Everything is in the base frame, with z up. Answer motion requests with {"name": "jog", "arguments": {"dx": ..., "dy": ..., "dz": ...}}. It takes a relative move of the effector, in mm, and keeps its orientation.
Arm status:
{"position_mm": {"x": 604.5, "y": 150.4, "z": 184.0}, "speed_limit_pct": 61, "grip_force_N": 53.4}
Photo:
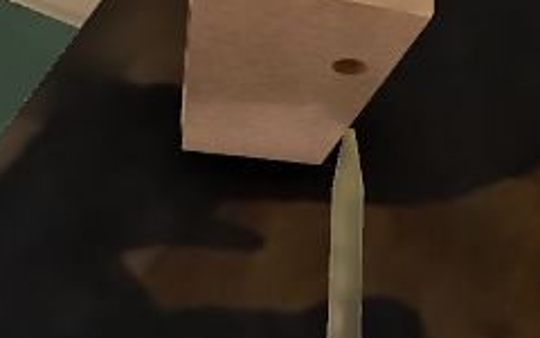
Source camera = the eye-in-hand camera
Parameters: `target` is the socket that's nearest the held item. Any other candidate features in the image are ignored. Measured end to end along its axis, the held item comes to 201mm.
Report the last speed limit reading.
61%
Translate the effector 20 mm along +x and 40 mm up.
{"name": "jog", "arguments": {"dx": 20.0, "dy": 0.0, "dz": 40.0}}
